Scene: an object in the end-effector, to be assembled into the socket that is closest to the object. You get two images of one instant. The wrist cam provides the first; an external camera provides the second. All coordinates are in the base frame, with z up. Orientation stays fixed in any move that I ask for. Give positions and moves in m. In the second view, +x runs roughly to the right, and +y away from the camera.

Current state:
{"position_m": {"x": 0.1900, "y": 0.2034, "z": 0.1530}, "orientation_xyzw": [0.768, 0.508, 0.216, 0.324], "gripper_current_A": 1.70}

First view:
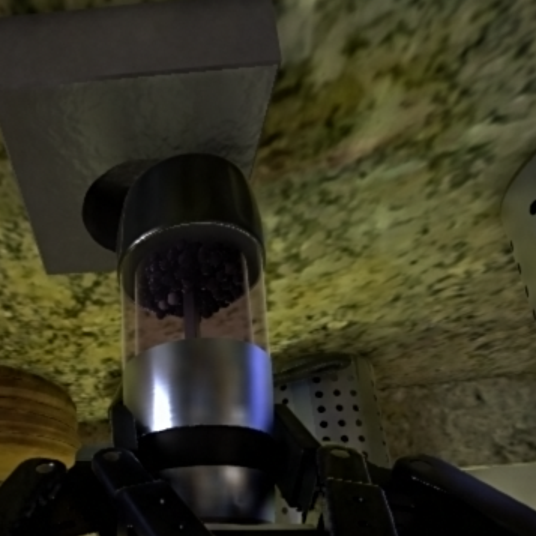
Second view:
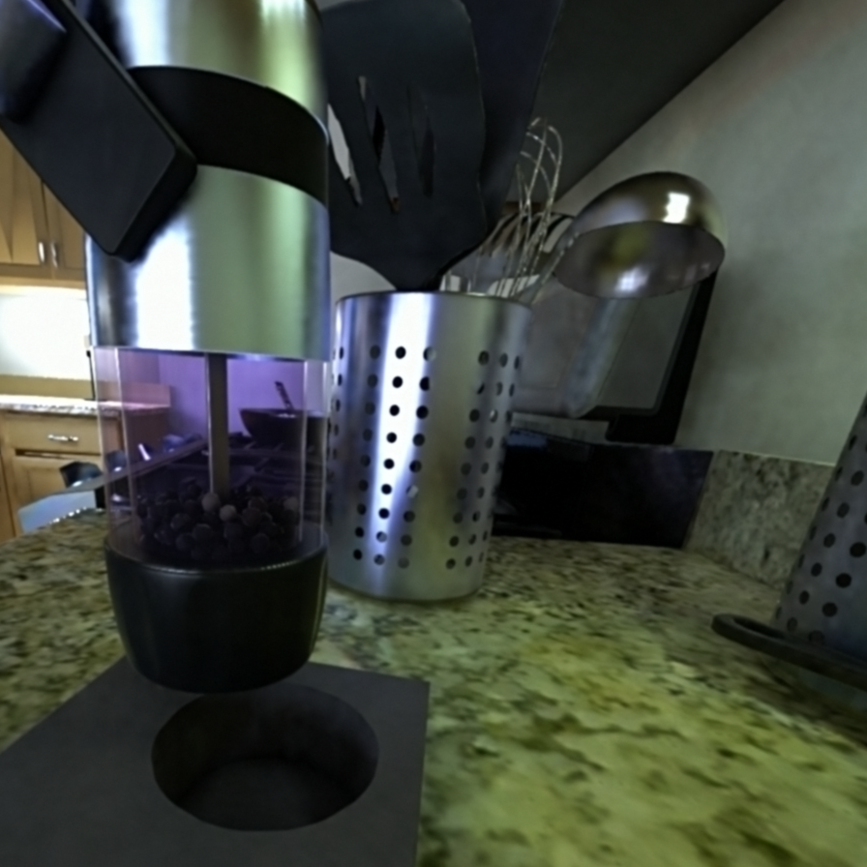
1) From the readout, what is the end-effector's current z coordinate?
0.1530 m

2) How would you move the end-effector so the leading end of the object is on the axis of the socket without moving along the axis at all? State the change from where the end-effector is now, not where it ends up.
{"x": 0.0137, "y": -0.0234, "z": 0.0000}

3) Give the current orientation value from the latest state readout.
[0.768, 0.508, 0.216, 0.324]
